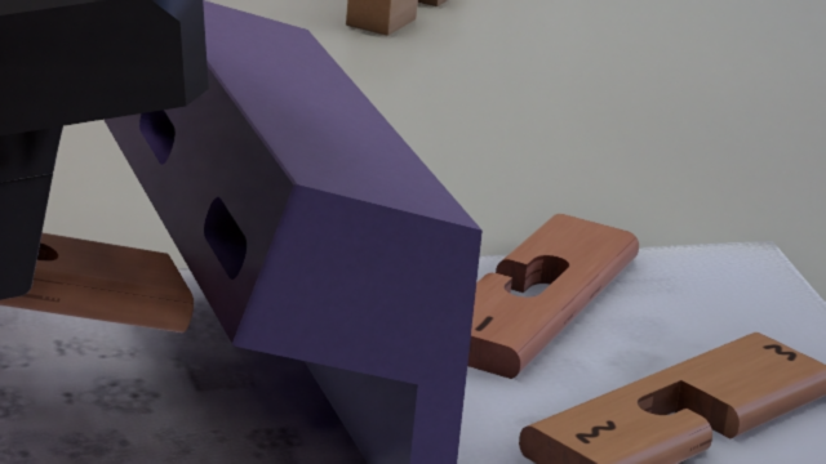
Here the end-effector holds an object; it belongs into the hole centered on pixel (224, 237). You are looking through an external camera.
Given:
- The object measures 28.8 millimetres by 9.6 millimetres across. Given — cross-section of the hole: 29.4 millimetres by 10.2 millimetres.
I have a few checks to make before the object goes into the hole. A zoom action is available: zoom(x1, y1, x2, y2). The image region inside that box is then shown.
zoom(0, 140, 280, 420)
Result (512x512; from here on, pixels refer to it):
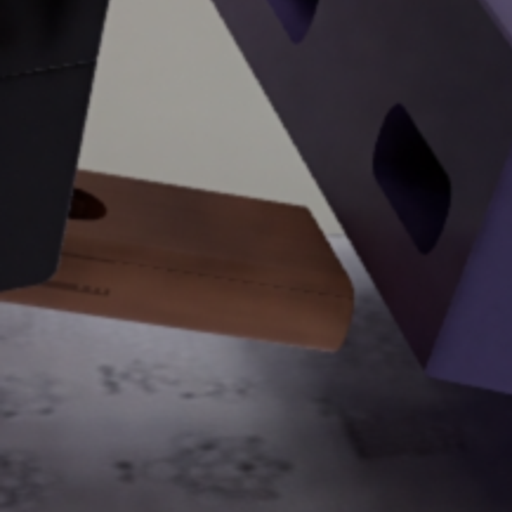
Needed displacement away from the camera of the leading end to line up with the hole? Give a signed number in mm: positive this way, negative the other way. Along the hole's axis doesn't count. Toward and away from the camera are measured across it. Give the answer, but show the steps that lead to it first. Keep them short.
Leading end at [318, 277], hole at [411, 177]
Gap along the axis ≈ 1.5 mm
Pushed straight in, it lands at [329, 280]
Its miss has a component of 56.1 px away from the camera
Scale that way ≈ 2.93 px/mm
Offset = 56.1 / 2.93 = 19.1 mm
Answer: -19.1
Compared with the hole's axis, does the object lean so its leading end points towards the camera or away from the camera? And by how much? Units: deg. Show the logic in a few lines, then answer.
Leading end at [318, 277]
20 mm back along its center line: [167, 254]
If it were straight, that would be at [169, 245]
The difference has a component of 0.3 px away from the camera
At about 2.59 px/mm, that's 0.3 / 2.59 = 0.1 mm
Its rear end leans asin(0.1 / 20) = 0° that way
Answer: 0°
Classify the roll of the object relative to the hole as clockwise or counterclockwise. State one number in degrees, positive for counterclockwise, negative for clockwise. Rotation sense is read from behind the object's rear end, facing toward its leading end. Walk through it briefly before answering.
Across its leading end, its midline runs from [308, 311] to [329, 243]
Matched to the hole, that would run from [308, 311] to [329, 243]
So it's rolled about 0°
Answer: 0
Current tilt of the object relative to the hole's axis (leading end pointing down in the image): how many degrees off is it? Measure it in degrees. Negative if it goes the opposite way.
-3
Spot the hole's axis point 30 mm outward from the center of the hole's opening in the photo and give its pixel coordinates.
[179, 123]
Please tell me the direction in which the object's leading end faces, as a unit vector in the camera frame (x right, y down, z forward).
[0.89, 0.16, 0.44]
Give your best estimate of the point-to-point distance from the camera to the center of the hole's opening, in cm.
49.5 cm
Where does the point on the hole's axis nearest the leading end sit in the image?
[399, 174]
